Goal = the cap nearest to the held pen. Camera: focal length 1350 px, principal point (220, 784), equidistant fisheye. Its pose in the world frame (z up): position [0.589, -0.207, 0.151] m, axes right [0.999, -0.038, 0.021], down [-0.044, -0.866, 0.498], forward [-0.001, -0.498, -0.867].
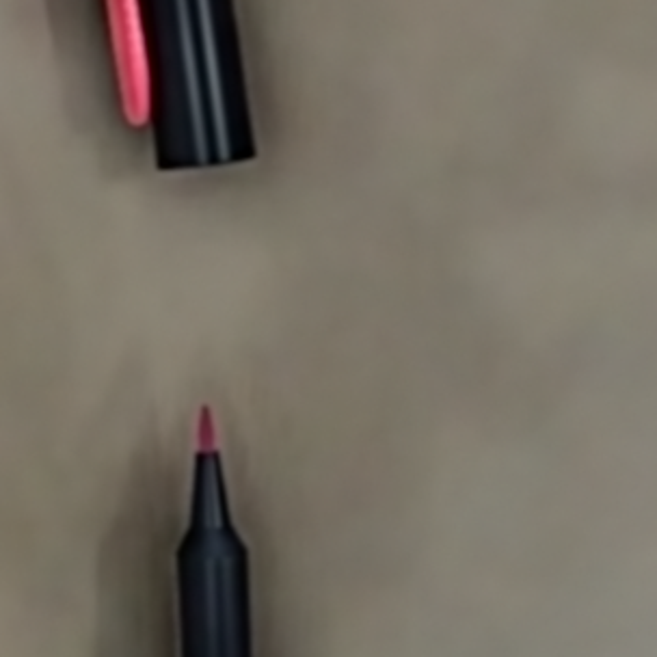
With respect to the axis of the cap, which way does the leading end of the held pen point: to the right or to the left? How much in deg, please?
right, 5°

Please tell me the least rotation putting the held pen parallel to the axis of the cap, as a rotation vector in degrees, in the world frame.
[7, 1, 5]

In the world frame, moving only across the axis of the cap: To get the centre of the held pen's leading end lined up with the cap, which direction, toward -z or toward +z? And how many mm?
Hard to tell from this view: somewhere between 16 mm -z and 0 mm. A closer look or another angle would help.

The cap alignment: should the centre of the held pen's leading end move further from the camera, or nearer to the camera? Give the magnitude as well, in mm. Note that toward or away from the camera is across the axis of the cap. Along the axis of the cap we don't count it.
Unclear from this view: somewhere between 7 mm nearer and 9 mm further. I'd look again from closer, or from another side.

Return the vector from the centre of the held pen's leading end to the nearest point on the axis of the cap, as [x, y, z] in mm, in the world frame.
[3.7, 0.3, -2.0]

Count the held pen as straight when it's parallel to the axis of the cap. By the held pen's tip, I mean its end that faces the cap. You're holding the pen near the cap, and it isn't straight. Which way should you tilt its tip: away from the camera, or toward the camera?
toward
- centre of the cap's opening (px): (207, 163)
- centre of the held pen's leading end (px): (204, 404)
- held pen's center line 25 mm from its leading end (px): (214, 625)
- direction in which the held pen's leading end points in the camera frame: [-0.04, -0.92, -0.38]
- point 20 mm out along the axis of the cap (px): (231, 344)
